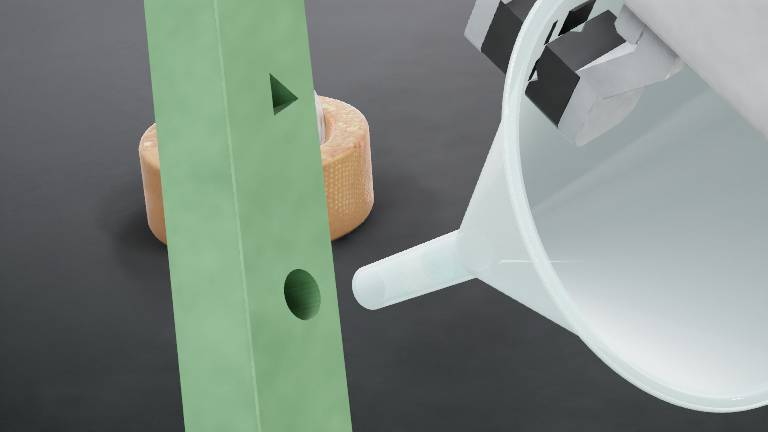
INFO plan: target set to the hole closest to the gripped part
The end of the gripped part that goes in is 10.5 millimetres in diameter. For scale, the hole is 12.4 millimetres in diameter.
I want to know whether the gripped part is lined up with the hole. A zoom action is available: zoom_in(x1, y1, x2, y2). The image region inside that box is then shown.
zoom_in(270, 140, 550, 420)
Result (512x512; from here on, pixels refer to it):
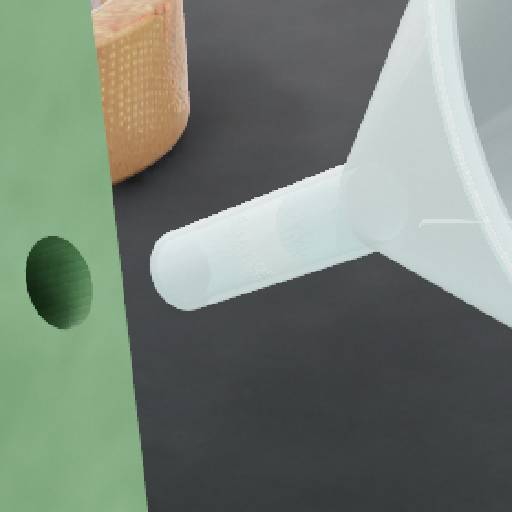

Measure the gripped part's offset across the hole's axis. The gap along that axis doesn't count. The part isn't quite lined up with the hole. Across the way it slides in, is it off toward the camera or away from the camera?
toward

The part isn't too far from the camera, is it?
No, it isn't.
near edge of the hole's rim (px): x=27, y=291
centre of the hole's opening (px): x=59, y=282
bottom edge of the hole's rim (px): x=72, y=329
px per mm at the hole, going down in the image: 7.8
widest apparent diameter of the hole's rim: 96 px
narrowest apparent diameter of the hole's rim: 65 px
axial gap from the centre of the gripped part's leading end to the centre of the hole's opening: 22 mm
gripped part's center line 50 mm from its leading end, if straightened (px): x=497, y=185
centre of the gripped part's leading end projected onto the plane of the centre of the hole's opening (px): x=57, y=304
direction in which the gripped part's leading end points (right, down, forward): [-0.57, 0.23, 0.79]

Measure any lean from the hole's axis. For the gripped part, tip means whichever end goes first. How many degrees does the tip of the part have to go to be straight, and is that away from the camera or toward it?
13°, toward the camera

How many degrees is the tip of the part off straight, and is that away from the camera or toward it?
13°, away from the camera
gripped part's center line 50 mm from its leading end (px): x=429, y=183
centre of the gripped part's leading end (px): x=183, y=270

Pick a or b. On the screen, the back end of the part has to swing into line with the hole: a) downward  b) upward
a
